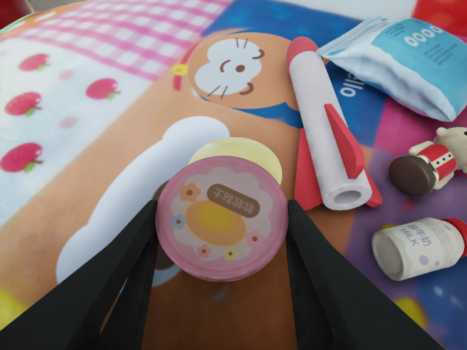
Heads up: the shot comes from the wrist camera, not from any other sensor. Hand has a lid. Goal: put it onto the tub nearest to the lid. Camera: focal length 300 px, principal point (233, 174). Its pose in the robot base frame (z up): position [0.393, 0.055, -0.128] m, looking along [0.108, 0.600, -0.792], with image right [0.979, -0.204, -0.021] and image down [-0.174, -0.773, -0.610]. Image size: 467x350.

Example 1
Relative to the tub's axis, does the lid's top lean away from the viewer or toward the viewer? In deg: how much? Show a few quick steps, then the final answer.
If it were straight, the lid would be seen about 30° from end-on
It's seen about 23° from end-on
Its top leans 30 - 23 = 7° toward the viewer, so its lower end points away from the viewer
So: 7° toward
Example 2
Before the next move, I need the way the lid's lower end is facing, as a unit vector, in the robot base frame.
[0.01, 0.12, -0.99]
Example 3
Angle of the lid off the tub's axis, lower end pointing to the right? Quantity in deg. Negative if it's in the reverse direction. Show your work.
Lower end at (222, 217)
10 mm back along its center line: (221, 208)
If it were straight, that would be at (221, 205)
The difference has a component of 0.1 px to the right
At about 2.33 px/mm, that's 0.1 / 2.33 = 0.0 mm
Its top leans asin(0.0 / 10) = 0° that way
So: 0
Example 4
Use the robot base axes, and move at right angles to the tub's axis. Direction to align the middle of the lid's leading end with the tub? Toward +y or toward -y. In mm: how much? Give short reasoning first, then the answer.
Move to the right ≈ 6.9 mm, along [0.99, -0.15, 0.00]
Move away from the viewer ≈ 32.2 mm, along [0.15, 0.99, 0.00]
y: 6.9 × -0.15 + 32.2 × 0.99 = 30.8 mm
So: 30.8 mm +y
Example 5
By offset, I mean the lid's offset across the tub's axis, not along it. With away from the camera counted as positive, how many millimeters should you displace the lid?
32.2 mm
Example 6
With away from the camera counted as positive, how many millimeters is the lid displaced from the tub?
-32.2 mm
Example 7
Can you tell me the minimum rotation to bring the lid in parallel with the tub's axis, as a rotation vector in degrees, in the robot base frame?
[-7, 1, 0]
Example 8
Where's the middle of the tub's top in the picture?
(234, 171)
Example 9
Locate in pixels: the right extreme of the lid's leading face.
(284, 213)
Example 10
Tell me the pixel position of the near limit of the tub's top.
(237, 213)
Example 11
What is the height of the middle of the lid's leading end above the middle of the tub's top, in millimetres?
7.4
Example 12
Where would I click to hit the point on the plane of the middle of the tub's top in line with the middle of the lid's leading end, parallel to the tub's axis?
(223, 225)
